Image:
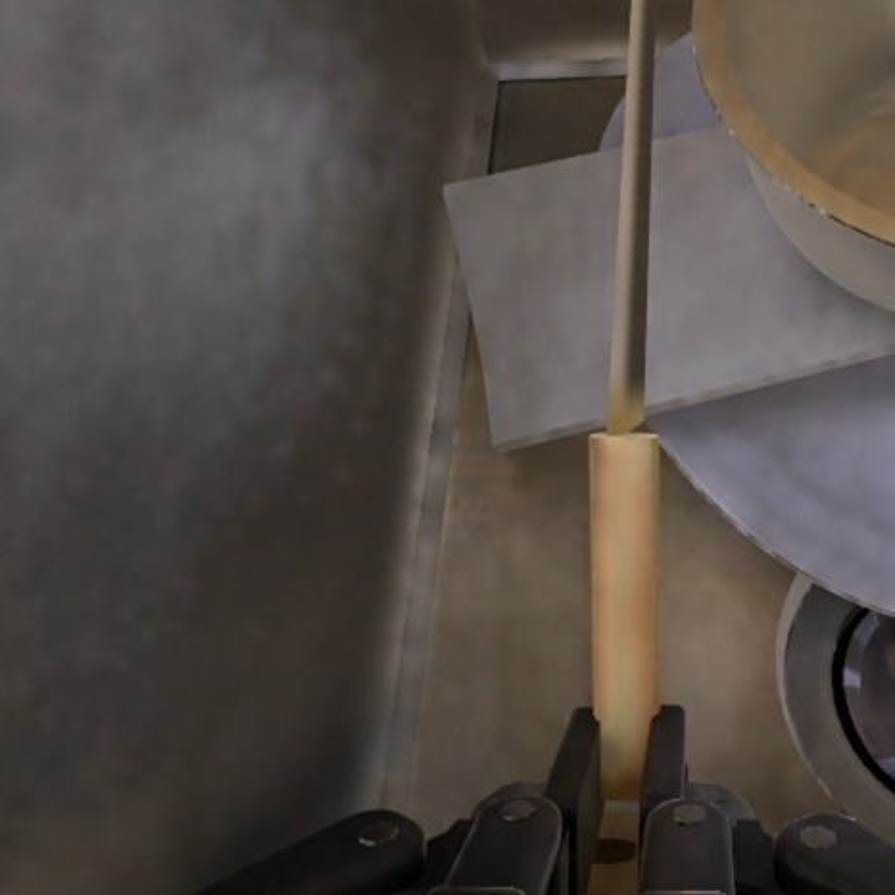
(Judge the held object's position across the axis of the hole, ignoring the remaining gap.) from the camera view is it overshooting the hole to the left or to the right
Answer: to the right
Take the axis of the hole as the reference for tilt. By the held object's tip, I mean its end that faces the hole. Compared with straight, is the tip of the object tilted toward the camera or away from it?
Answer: The tip is tilted 14° away from the camera.
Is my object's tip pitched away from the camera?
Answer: Yes.
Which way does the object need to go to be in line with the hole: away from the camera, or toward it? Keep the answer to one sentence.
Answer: It needs to go toward the camera.
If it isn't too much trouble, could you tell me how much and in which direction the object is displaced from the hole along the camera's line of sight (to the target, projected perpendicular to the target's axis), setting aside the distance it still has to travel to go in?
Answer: 2.7 mm away from the camera
